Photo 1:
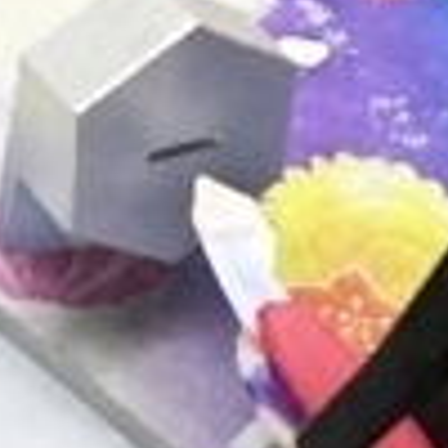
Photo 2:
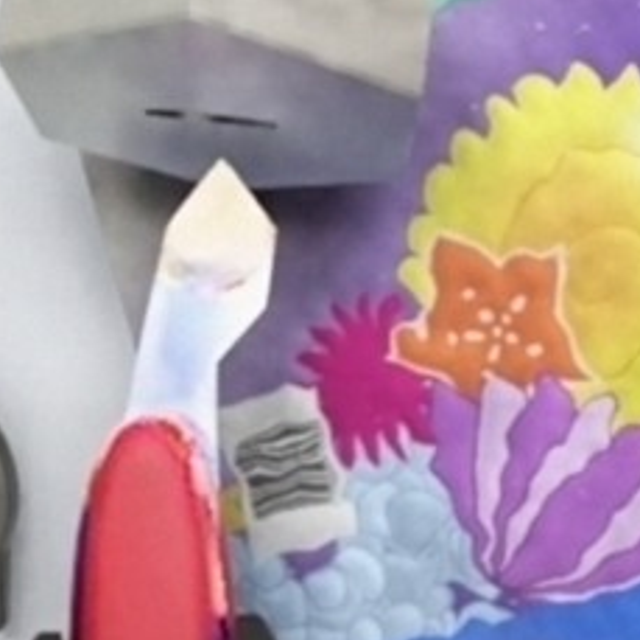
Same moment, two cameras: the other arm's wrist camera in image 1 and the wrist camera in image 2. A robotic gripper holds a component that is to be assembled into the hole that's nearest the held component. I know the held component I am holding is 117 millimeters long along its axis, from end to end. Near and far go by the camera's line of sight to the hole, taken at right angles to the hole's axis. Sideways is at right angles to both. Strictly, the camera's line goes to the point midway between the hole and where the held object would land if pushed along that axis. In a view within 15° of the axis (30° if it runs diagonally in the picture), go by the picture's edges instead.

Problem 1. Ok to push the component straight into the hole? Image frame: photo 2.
No. Tilt the component's tail end 5° to the left and 16° toward the viewer, pivoting on its leading end. Move the component 2.3 mm to the left and 4.8 mm toward the viewer. Then slide it straight in.
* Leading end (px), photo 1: x=199, y=177
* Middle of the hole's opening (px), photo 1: x=185, y=148
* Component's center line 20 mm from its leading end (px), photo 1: x=254, y=259
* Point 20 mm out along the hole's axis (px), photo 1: x=240, y=207
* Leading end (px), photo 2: x=223, y=159
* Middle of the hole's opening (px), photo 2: x=210, y=118
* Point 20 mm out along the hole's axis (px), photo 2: x=183, y=281
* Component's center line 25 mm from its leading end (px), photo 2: x=209, y=366
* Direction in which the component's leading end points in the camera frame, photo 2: [0.07, -0.96, -0.26]
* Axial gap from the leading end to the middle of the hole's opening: 3.1 mm
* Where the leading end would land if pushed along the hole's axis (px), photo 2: x=227, y=134
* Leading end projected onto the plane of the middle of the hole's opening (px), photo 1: x=190, y=168
